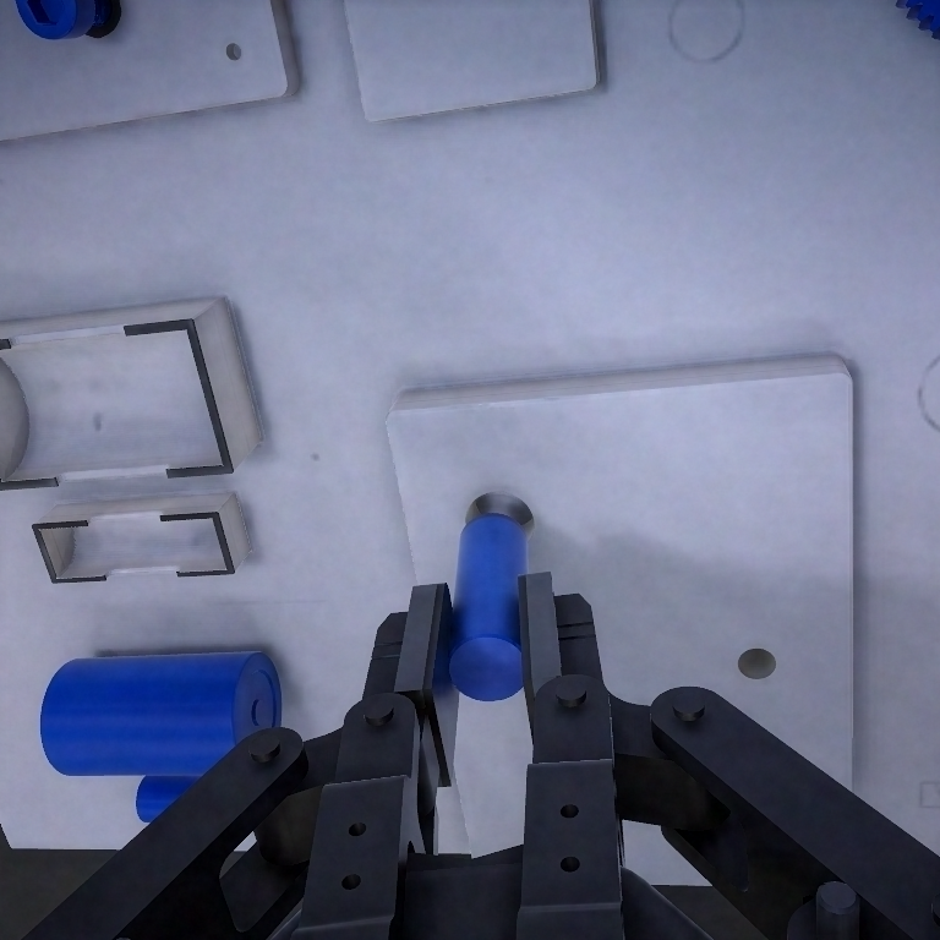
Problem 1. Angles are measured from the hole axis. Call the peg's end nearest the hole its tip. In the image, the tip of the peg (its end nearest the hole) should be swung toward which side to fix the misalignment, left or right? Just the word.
right

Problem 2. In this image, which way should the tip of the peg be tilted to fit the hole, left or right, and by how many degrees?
Right, 7.2 degrees

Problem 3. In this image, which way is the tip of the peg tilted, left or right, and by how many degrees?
Left, 7.2 degrees
